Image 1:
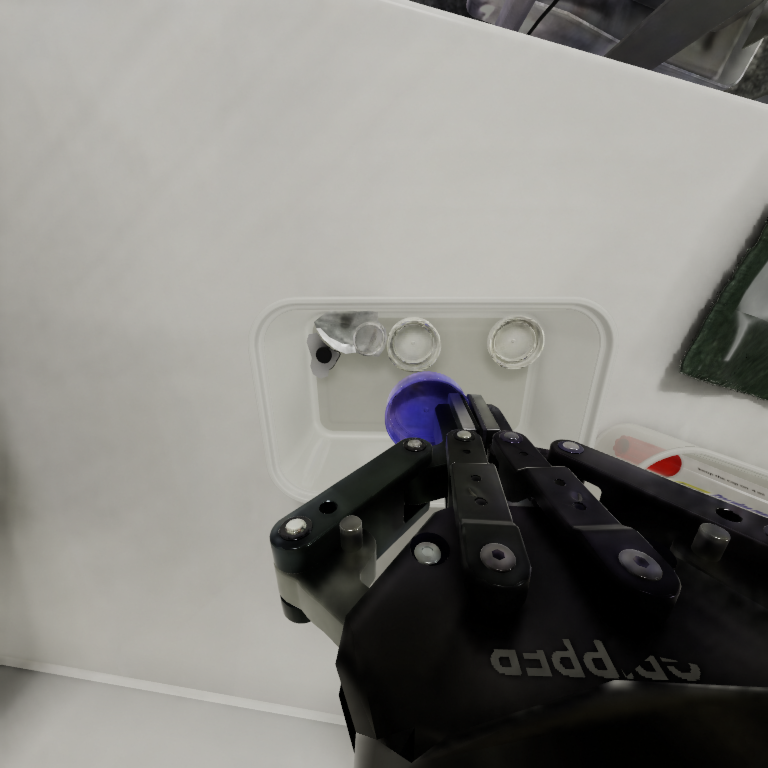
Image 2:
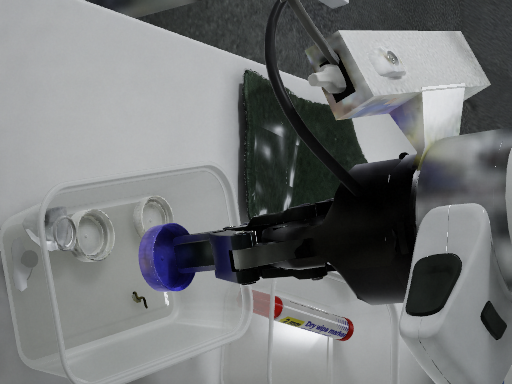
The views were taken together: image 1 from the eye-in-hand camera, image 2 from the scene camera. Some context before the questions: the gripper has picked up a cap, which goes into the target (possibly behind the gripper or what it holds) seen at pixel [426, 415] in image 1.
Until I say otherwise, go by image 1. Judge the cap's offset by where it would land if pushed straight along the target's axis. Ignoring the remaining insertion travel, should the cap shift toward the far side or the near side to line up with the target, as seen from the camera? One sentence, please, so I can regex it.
It should shift toward the far side.
